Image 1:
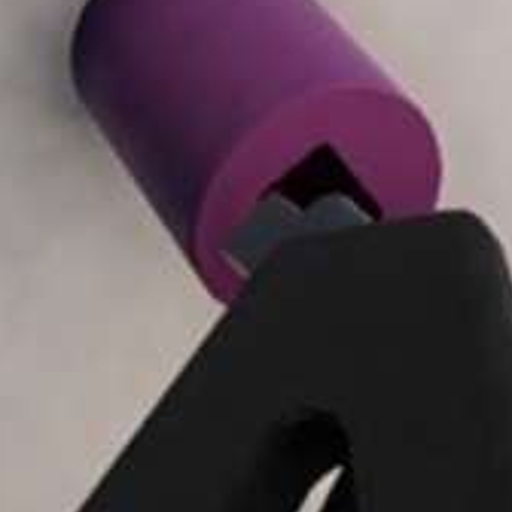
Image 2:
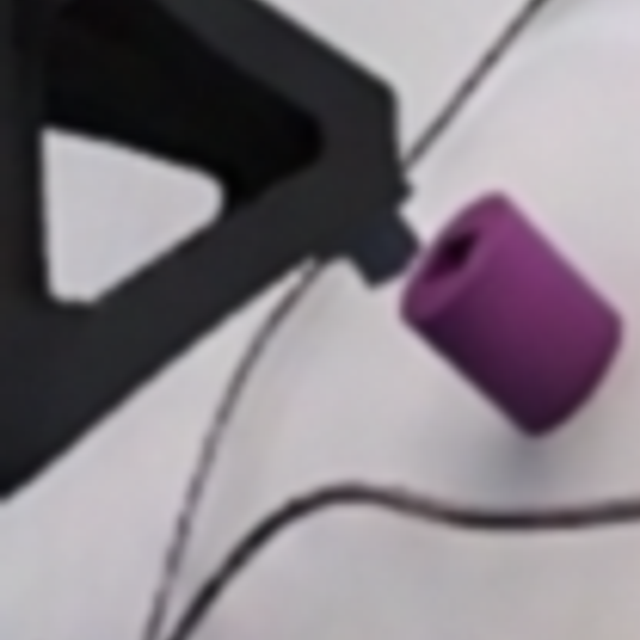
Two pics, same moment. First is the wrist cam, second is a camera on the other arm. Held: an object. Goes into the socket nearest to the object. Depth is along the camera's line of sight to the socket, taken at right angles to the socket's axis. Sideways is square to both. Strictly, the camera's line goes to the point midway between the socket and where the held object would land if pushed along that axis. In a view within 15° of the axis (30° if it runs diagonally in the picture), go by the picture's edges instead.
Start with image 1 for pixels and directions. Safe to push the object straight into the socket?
Not yet. Tilt the object's tail end 8.8° left, pivoting on its leading end. Move the object 4 mm right and 4 mm farther from the camera. Then guide it straight in.
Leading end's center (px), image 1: (276, 251)
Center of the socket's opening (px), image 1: (321, 208)
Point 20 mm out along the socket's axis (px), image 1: (456, 377)
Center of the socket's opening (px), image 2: (452, 255)
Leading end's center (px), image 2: (397, 268)
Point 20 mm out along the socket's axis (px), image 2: (359, 160)
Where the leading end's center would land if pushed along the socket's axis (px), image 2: (420, 290)
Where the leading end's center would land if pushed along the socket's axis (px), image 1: (248, 212)
